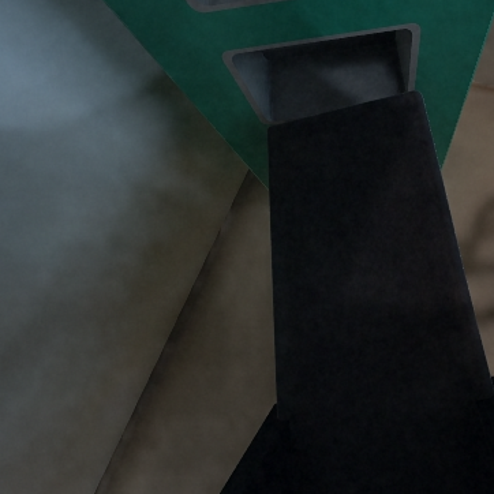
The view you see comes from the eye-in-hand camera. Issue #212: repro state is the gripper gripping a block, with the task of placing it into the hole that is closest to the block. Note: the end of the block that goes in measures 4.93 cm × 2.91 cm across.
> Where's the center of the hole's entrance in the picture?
(329, 81)
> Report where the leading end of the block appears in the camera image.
(351, 131)
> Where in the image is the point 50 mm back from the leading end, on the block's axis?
(371, 276)
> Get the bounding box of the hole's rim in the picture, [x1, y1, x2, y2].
[228, 27, 413, 122]
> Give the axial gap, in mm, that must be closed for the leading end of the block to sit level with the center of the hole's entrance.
11.2 mm
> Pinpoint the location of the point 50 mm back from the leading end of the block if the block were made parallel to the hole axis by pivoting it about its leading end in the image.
(369, 276)
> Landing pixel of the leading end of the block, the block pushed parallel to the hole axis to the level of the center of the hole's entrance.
(348, 104)
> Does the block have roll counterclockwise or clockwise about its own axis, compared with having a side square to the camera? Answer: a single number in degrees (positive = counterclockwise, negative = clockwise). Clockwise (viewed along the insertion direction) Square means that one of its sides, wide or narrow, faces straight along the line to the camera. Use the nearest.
10
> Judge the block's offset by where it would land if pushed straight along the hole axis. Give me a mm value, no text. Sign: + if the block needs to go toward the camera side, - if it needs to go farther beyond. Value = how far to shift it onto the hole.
11.4
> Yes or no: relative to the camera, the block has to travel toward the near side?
Yes
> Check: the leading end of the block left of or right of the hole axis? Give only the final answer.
right
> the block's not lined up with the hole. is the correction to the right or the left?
to the left
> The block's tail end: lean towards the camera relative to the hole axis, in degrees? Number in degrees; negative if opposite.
1
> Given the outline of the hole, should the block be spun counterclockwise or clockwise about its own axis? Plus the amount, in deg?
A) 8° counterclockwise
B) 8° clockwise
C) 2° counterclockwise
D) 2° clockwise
B
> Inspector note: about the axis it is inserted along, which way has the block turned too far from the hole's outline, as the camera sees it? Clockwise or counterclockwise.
counterclockwise
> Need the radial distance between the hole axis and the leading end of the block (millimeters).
12.6 mm
